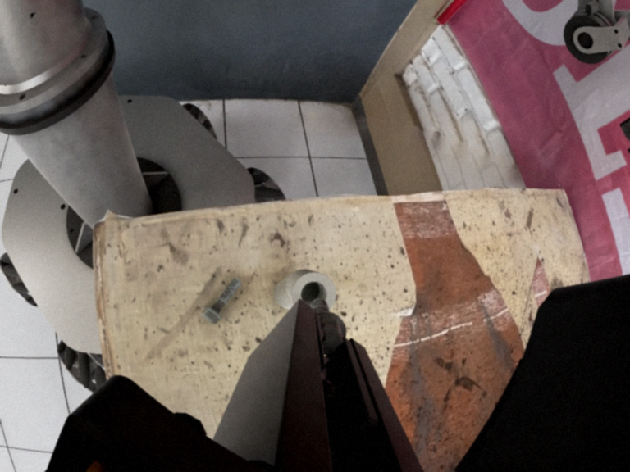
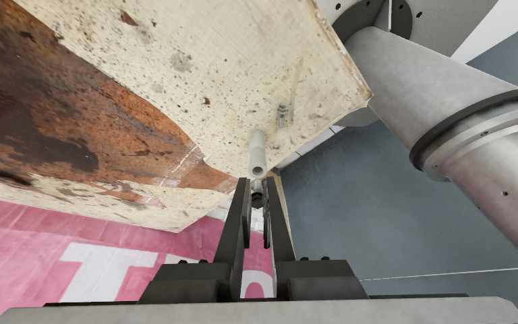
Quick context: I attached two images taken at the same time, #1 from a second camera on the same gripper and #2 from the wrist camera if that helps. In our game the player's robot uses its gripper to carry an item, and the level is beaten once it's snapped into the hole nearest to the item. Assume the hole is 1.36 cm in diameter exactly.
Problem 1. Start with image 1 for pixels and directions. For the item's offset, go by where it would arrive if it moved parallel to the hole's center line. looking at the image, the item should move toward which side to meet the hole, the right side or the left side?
the right side
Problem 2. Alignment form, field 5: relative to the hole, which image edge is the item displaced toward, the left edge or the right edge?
Left edge
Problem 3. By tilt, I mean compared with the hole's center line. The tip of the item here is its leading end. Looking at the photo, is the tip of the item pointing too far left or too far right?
It's pointing too far right.
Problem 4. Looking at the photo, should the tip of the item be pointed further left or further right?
It should be pointed further left.
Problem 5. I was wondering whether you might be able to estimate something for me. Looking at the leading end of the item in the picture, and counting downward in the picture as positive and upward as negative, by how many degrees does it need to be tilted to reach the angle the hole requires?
+8°
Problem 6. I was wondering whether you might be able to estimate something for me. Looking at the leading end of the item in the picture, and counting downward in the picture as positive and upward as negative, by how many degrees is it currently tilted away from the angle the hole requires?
-8°
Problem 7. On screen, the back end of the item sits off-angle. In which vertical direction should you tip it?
Up
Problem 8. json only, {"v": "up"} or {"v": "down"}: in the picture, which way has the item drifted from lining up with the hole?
{"v": "down"}
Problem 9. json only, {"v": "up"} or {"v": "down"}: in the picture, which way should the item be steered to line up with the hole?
{"v": "up"}
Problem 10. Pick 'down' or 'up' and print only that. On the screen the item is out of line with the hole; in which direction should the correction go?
up
